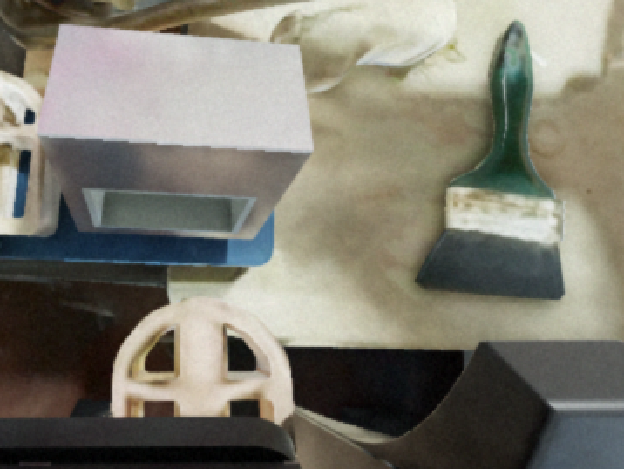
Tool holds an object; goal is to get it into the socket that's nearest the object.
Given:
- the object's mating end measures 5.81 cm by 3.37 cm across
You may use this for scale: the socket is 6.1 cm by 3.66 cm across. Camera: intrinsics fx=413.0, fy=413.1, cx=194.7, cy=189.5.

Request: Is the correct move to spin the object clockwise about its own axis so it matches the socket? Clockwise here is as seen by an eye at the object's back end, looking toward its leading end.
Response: yes
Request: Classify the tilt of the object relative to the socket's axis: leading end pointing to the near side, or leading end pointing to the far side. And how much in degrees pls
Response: near side, 7°
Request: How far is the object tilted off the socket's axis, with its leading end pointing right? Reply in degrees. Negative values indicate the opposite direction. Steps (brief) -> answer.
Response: Leading end at (200, 301)
30 mm back along its center line: (201, 387)
If it were straight, that would be at (199, 387)
The difference has a component of 1.9 px right
At about 2.81 px/mm, that's 1.9 / 2.81 = 0.7 mm
Its back end leans asin(0.7 / 30) = 1° that way, so its leading end points left
Final answer: -1
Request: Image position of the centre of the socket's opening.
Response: (168, 213)
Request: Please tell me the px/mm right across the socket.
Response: 2.4
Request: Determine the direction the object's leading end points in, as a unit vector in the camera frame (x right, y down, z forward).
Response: [-0.01, -0.94, 0.34]
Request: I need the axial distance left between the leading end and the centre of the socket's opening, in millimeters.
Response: 36.4 mm
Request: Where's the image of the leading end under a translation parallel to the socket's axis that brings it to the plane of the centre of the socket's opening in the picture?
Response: (200, 213)
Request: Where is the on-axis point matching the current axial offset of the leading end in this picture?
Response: (165, 300)
